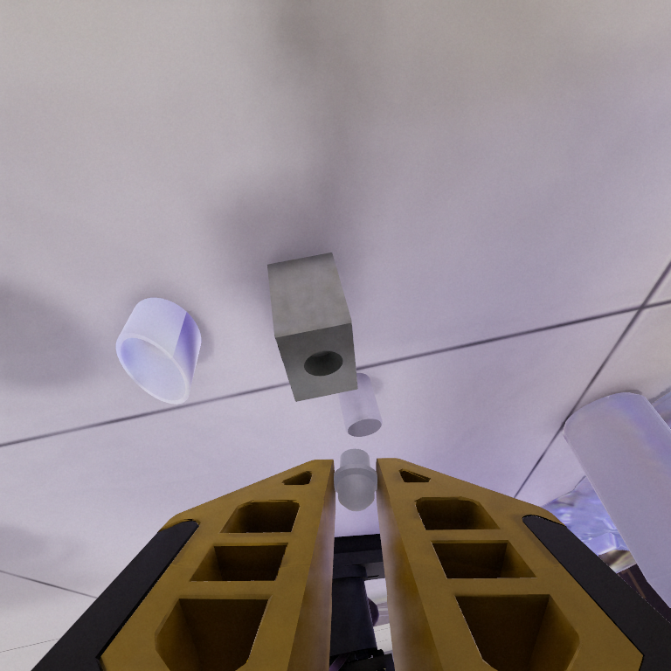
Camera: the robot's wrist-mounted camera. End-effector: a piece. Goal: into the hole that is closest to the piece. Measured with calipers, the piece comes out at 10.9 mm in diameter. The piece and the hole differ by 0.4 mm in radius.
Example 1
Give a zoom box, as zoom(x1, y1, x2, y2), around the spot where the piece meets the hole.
zoom(160, 300, 440, 580)
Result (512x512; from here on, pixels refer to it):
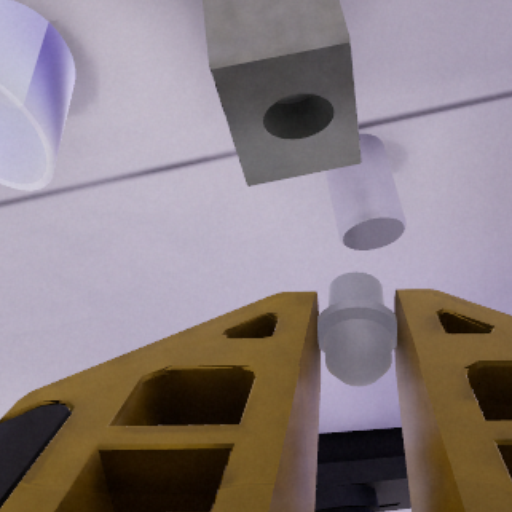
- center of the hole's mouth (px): [298, 117]
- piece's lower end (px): [355, 290]
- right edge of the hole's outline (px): [334, 110]
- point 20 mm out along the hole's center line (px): [320, 224]
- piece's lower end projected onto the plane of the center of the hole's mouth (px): [316, 115]
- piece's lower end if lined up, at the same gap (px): [334, 294]
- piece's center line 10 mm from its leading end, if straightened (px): [372, 364]
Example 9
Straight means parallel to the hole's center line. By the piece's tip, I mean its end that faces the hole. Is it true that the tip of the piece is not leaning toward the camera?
Yes
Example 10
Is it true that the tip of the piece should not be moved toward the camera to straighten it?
No
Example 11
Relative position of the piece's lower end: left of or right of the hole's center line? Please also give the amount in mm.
right, 3.0 mm
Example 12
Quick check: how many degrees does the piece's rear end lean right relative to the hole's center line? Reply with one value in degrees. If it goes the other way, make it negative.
-8
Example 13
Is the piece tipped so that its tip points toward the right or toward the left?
Its tip points toward the right.
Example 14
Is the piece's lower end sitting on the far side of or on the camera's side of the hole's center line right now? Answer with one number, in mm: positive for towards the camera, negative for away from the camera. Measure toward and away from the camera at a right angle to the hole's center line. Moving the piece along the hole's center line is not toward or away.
-0.5
